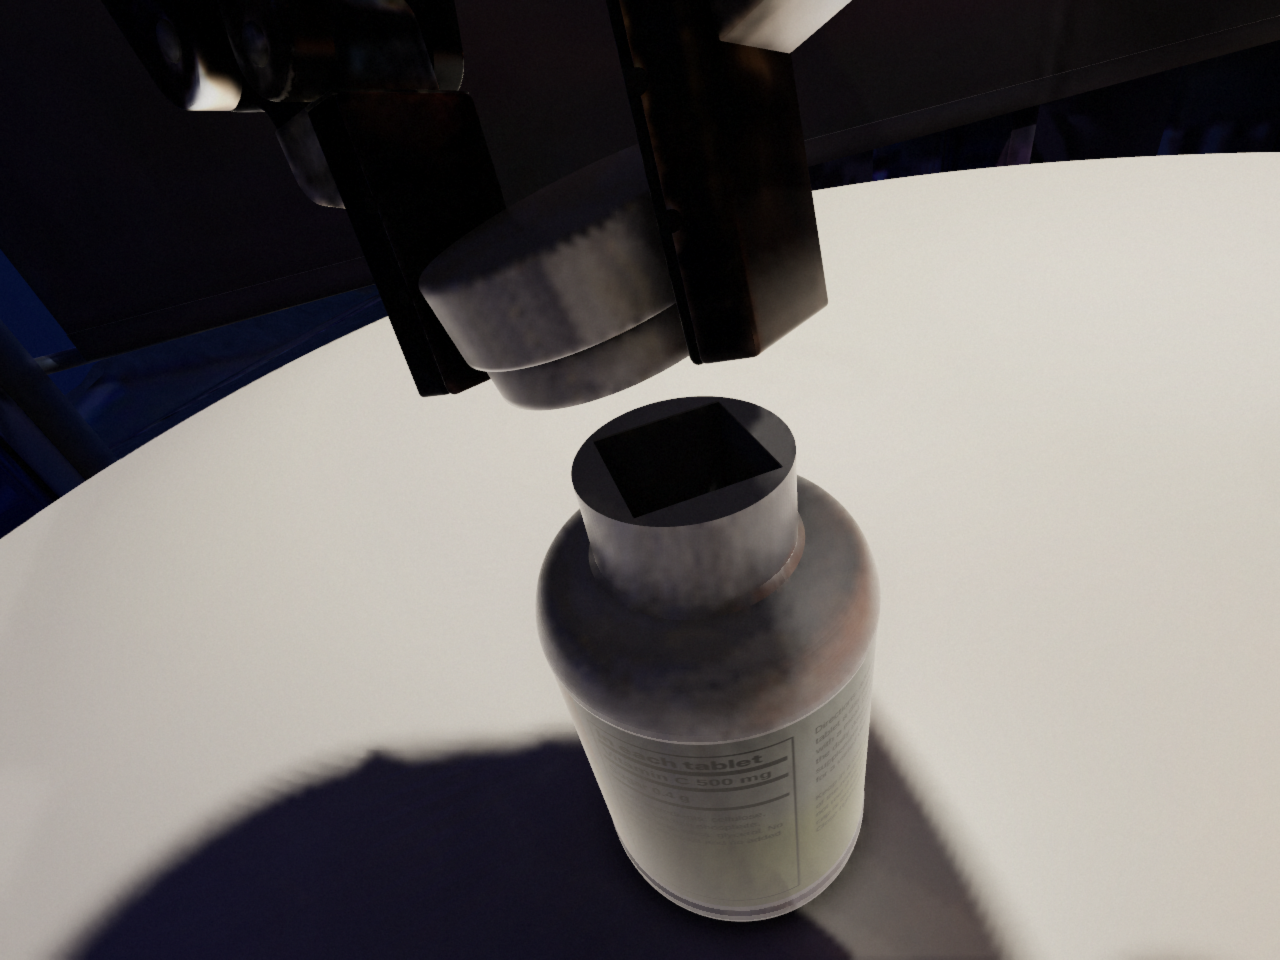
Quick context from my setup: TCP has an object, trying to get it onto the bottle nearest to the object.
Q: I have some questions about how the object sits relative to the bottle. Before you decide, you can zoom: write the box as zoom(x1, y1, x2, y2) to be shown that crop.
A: zoom(400, 110, 940, 650)
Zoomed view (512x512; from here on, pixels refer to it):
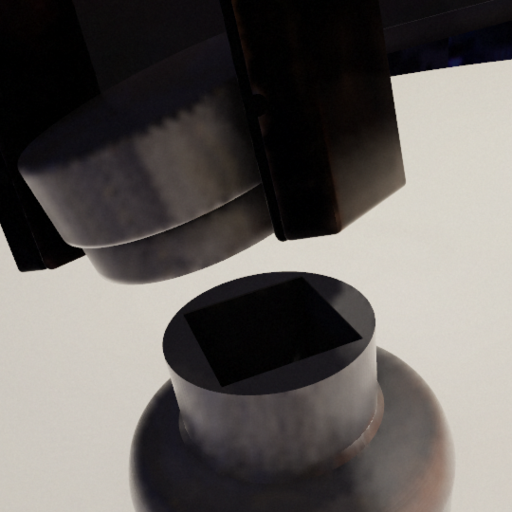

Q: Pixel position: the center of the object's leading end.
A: (210,206)

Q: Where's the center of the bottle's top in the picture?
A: (266,324)

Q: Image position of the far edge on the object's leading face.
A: (206,166)

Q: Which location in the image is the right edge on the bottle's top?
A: (372,305)

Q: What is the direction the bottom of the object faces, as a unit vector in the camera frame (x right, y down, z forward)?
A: [0.40, 0.74, 0.54]

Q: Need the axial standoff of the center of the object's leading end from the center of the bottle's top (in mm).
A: 18.0 mm

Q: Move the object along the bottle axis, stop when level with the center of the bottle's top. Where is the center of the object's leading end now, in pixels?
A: (231,313)

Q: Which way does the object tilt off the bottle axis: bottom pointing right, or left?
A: Right

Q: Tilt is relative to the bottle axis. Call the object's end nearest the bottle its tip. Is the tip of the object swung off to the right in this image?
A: Yes.

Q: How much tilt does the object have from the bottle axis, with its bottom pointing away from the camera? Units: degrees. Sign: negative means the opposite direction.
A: -1

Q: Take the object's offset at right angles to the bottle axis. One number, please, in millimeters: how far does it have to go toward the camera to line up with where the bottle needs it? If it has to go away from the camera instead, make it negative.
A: +4.9 mm

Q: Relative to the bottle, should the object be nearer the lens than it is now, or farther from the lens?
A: Nearer
